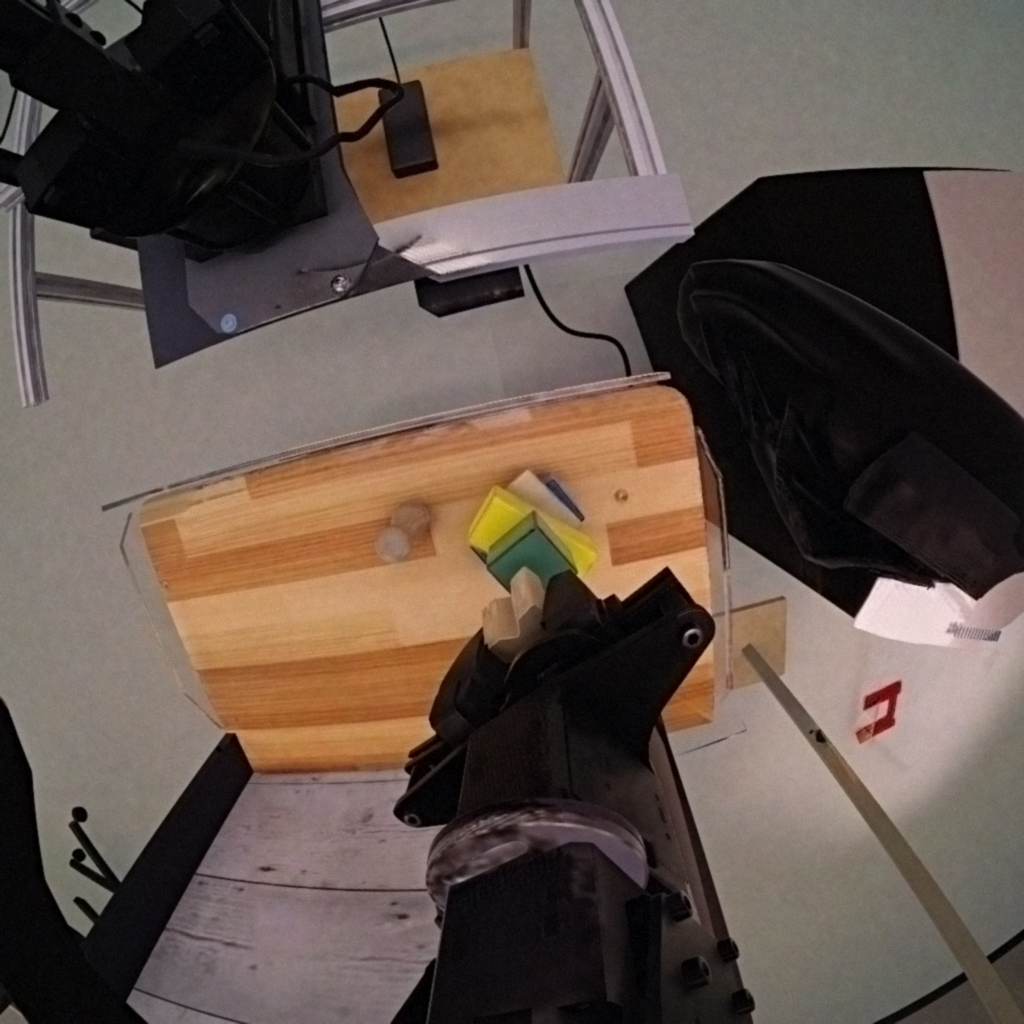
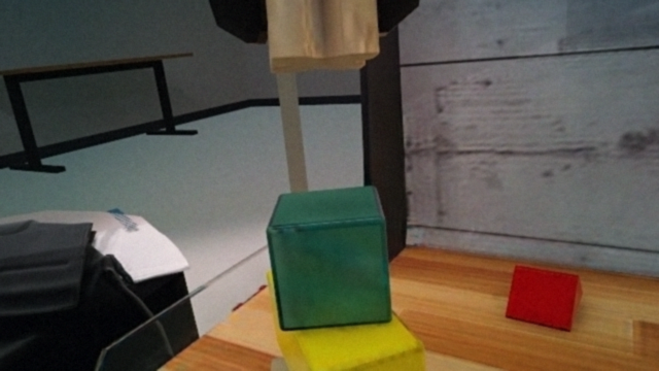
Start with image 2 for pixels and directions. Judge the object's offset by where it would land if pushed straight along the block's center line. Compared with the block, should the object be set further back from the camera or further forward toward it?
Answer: Further back
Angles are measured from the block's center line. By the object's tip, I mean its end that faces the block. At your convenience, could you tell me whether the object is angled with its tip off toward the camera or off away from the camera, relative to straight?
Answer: Toward
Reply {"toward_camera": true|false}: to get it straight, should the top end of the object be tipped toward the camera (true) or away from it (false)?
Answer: {"toward_camera": true}
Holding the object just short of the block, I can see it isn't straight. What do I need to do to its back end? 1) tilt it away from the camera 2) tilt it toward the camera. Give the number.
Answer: 2
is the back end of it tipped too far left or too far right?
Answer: right
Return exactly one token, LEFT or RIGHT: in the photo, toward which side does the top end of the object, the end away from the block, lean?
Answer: RIGHT
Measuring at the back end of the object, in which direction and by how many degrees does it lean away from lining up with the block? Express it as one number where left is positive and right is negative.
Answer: -2°
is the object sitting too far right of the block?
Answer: yes
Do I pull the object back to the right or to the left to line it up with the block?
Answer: left
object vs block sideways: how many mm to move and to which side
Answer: 3 mm, left
